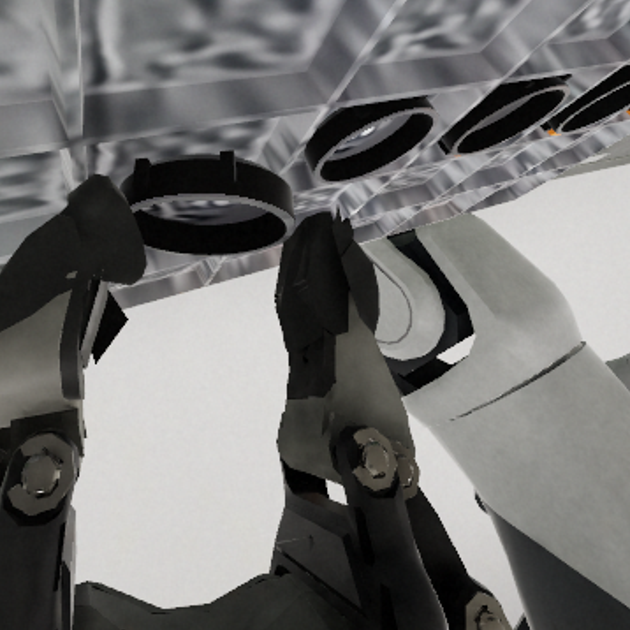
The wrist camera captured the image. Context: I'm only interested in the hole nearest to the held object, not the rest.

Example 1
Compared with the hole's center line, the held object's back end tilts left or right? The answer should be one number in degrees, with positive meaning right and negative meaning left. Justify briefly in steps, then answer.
Leading end at [205, 190]
10 mm back along its center line: [204, 224]
If it were straight, that would be at [216, 222]
The difference has a component of 12.1 px left
At about 3.77 px/mm, that's 12.1 / 3.77 = 3.2 mm
Its back end leans asin(3.2 / 10) = 19° that way, so its leading end points right
Final answer: -19
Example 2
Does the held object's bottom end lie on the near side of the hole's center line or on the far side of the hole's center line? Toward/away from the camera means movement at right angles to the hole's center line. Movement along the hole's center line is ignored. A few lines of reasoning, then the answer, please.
Leading end at [205, 190], hole at [194, 179]
Gap along the axis ≈ 9.2 mm
Pushed straight in, it lands at [195, 162]
Its miss has a component of 16.0 px to the near side
Scale that way ≈ 1.5 px/mm
Offset = 16.0 / 1.5 = 10.7 mm
Final answer: near side
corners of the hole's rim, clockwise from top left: [82, 145], [322, 110], [261, 199], [88, 237]
